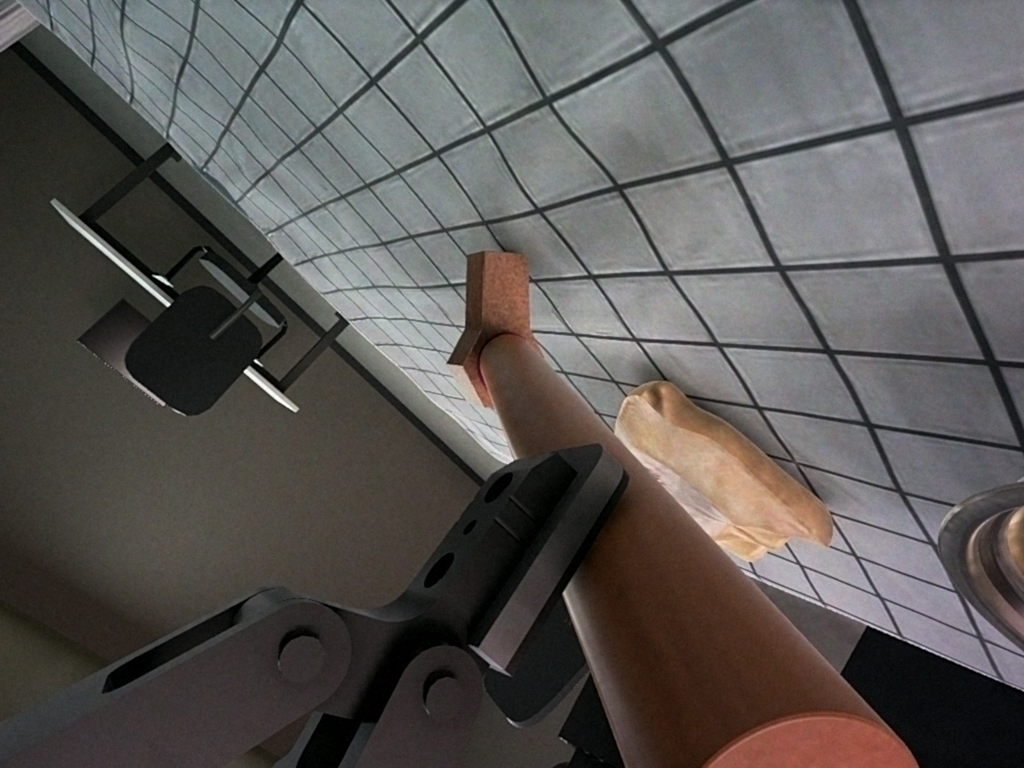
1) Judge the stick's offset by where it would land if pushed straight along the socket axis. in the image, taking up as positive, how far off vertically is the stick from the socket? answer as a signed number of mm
+1 mm

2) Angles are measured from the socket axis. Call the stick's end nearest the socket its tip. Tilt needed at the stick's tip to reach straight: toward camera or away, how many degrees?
Toward, 21°

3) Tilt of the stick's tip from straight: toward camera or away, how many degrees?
Away, 21°

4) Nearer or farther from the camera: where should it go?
farther

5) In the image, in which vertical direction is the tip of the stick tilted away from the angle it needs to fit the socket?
Up

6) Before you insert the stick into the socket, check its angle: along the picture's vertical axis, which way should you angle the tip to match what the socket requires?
Down

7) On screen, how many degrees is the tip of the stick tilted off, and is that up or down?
10°, up
